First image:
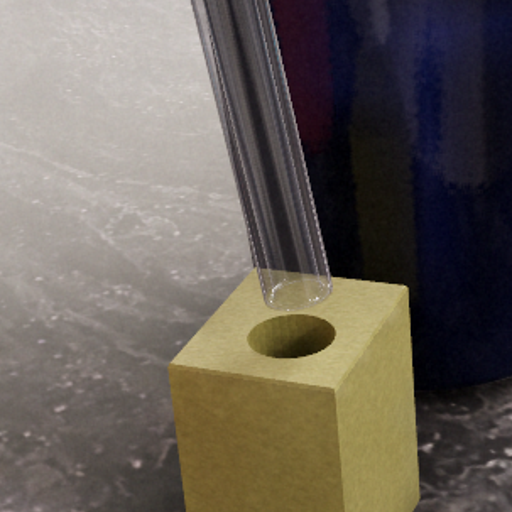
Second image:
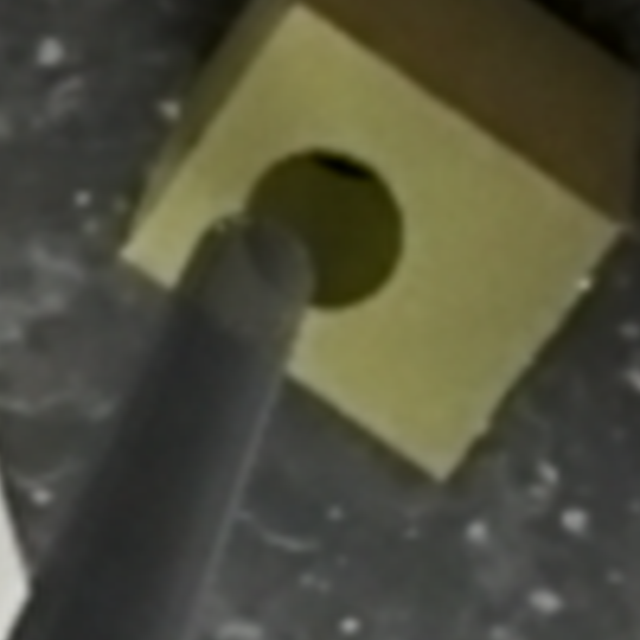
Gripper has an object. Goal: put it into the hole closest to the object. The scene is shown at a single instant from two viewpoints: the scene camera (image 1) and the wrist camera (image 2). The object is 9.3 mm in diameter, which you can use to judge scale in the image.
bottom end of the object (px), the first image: (298, 294)
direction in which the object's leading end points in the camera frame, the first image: [0.23, 0.90, 0.38]
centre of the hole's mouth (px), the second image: (323, 230)
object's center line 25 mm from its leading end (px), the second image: (216, 358)
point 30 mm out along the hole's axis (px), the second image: (279, 377)
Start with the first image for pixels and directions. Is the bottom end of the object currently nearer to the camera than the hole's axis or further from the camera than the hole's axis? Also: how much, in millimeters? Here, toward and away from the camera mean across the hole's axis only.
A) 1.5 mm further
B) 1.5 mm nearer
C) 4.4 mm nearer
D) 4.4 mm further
C
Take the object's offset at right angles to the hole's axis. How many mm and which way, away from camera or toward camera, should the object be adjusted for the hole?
4.4 mm away from the camera.
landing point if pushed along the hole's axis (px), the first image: (303, 350)
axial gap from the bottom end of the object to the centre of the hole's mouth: 8.6 mm
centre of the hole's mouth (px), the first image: (291, 335)
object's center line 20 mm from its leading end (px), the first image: (266, 158)
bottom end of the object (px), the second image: (249, 277)
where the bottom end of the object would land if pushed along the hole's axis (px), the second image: (262, 237)
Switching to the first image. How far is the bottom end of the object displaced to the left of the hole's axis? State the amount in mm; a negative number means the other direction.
-1.5
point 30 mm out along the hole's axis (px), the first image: (273, 134)
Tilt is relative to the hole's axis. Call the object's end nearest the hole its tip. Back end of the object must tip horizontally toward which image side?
Right
